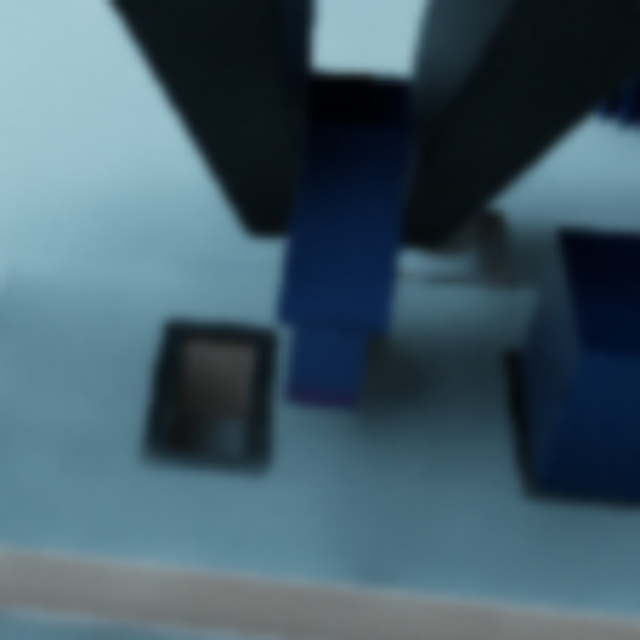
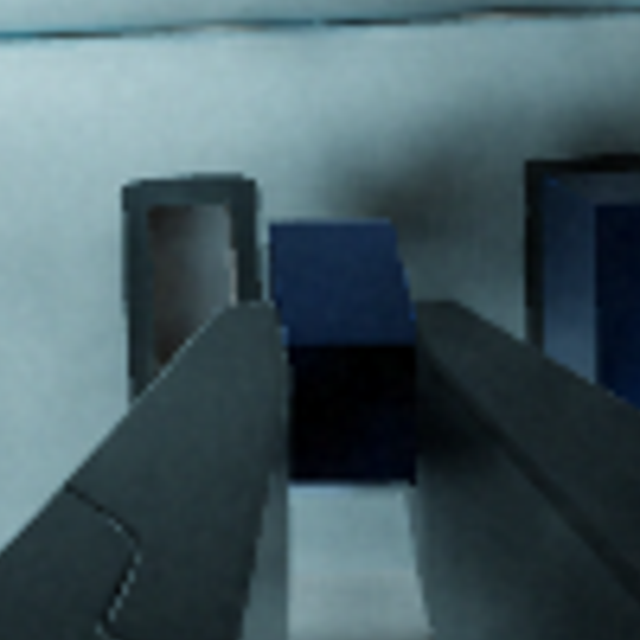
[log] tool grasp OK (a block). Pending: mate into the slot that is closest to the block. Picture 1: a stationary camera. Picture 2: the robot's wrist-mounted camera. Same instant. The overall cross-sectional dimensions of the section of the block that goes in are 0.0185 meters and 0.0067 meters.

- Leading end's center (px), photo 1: [324, 349]
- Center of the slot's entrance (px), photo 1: [213, 391]
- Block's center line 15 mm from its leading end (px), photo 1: [344, 212]
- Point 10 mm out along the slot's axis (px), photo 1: [221, 309]
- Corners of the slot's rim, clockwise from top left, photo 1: [184, 332], [255, 339], [244, 457], [167, 449]
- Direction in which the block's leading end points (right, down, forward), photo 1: [0.00, 0.74, 0.67]
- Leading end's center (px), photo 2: [317, 326]
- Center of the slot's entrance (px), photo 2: [194, 312]
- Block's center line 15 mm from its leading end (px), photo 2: [336, 372]
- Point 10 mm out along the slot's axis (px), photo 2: [197, 339]
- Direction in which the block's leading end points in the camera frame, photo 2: [0.01, -0.10, 1.00]
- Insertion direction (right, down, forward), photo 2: [-0.01, -0.10, 0.99]
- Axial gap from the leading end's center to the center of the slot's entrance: 0.66 cm
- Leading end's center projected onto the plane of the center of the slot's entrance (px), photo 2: [309, 308]
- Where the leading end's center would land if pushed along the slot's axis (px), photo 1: [315, 403]
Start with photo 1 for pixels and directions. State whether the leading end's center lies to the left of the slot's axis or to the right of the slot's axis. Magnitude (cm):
Right, 1.02 cm
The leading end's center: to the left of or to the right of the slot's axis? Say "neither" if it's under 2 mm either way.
Right
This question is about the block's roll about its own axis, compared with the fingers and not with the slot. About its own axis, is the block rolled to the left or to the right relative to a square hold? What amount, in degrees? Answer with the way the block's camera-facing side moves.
Left, 1 deg
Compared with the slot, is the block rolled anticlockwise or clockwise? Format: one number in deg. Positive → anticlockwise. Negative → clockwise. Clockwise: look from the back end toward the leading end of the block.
-2
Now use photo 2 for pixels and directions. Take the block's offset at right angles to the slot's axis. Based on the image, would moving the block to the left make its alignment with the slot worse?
No
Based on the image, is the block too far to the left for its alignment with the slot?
No
